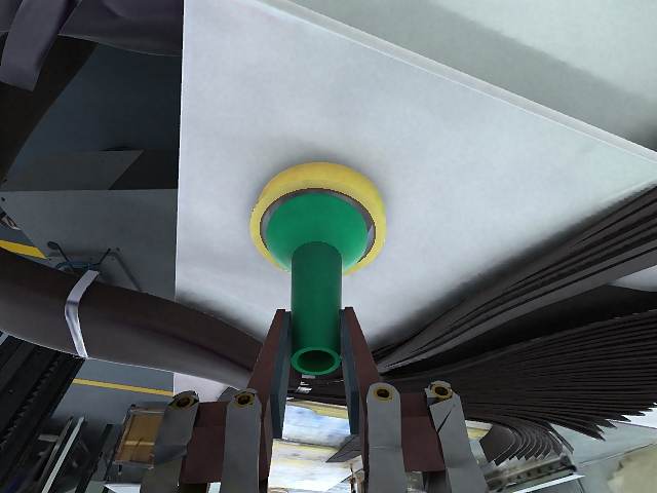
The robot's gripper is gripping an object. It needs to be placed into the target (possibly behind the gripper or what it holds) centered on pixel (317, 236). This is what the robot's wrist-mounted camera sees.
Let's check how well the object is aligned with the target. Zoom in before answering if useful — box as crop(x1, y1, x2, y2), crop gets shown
crop(180, 110, 490, 420)
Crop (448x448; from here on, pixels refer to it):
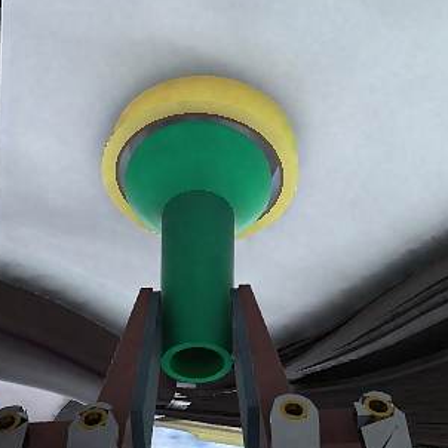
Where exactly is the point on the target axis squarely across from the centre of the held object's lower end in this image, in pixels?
(199, 192)
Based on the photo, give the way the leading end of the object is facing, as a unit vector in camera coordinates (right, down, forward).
[-0.02, -0.62, 0.79]
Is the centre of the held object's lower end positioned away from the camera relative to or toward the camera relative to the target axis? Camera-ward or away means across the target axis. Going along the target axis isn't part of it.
Toward
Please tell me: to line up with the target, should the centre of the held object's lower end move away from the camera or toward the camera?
Away
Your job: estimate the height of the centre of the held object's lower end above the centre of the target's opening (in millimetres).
7.7 mm
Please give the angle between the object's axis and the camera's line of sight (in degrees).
37 degrees
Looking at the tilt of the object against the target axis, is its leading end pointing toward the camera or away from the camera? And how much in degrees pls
Away, 5 degrees
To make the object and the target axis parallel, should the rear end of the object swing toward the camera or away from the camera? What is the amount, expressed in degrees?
Away, 5 degrees
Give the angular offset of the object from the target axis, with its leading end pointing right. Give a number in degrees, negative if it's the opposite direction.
-1
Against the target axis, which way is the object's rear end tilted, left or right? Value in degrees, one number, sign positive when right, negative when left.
1
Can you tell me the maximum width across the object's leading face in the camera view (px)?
146 px
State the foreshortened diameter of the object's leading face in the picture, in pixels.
117 px
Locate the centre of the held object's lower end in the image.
(198, 185)
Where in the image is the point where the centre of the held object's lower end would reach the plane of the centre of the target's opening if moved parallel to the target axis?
(199, 175)
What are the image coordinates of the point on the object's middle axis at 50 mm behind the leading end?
(196, 262)
